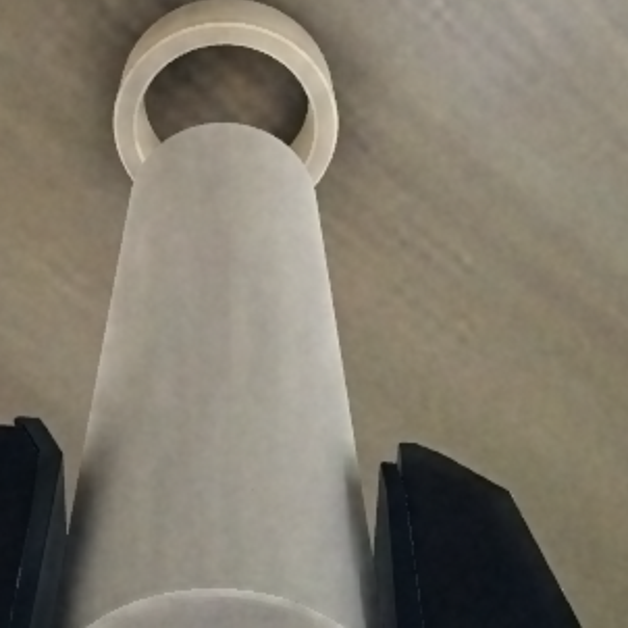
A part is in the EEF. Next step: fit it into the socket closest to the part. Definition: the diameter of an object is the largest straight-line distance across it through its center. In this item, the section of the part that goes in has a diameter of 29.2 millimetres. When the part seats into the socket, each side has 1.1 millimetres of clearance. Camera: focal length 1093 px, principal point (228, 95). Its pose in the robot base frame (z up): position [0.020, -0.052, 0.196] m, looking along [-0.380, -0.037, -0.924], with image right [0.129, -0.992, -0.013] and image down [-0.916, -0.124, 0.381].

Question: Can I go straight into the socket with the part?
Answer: Yes. It's lined up and straight, so push it straight in.

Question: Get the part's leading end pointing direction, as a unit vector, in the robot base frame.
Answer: [-0.01, 0.01, -1.00]

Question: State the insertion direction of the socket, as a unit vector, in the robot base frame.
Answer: [0.00, 0.00, -1.00]
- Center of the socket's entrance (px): (225, 129)
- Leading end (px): (223, 207)
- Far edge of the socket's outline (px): (222, 210)
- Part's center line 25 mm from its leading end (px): (221, 293)
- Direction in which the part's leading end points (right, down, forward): [0.01, -0.38, 0.93]
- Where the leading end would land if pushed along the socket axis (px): (226, 130)
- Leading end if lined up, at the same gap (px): (222, 206)
